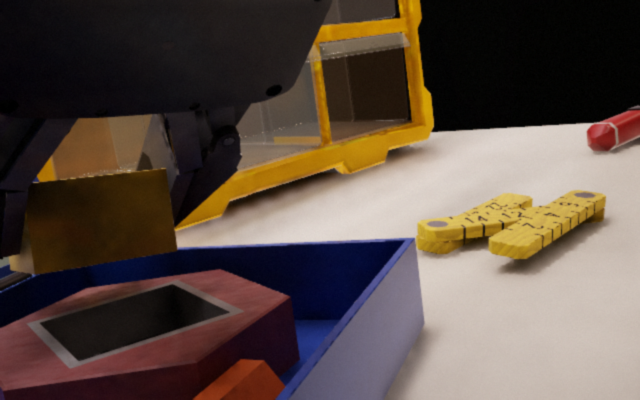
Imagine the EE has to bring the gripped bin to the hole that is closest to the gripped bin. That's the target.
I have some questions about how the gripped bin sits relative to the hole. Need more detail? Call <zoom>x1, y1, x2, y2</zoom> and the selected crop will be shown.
<zoom>0, 30, 370, 400</zoom>
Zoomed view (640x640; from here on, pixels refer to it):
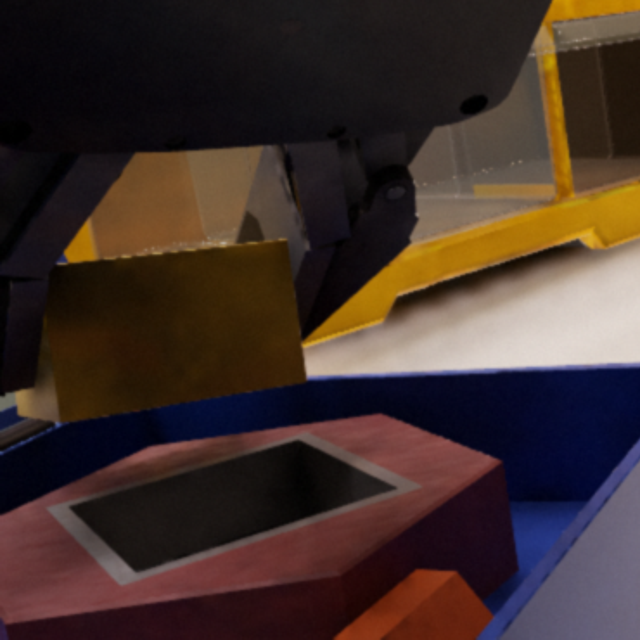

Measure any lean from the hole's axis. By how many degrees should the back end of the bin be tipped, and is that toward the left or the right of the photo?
2.8°, toward the left.

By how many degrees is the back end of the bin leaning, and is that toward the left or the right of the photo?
2.8°, toward the right.

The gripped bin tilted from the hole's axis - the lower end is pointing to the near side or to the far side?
Near side

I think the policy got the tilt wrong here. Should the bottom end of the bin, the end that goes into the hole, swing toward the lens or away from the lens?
away

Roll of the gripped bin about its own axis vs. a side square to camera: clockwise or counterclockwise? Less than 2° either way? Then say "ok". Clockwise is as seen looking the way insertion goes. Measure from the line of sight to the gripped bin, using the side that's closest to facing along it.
Counterclockwise

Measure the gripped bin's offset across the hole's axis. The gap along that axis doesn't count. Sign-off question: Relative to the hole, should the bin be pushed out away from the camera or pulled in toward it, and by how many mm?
In toward the camera, 21.1 mm

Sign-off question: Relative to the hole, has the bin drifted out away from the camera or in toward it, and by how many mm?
Out away from the camera, 21.1 mm

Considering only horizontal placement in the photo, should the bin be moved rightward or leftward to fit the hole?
It should be moved rightward.

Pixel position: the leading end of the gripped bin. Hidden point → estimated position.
[158, 399]

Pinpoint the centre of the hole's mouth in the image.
[227, 497]

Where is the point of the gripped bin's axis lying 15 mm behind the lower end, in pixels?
[148, 325]

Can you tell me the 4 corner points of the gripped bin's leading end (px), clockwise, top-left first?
[18, 416], [235, 381], [307, 382], [60, 423]

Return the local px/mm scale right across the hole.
5.5

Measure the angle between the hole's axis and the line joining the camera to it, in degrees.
72.7

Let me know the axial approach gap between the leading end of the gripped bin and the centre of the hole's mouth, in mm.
16.4

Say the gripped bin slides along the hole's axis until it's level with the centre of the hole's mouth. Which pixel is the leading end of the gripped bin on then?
[174, 477]

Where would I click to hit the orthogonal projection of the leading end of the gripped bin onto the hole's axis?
[212, 414]
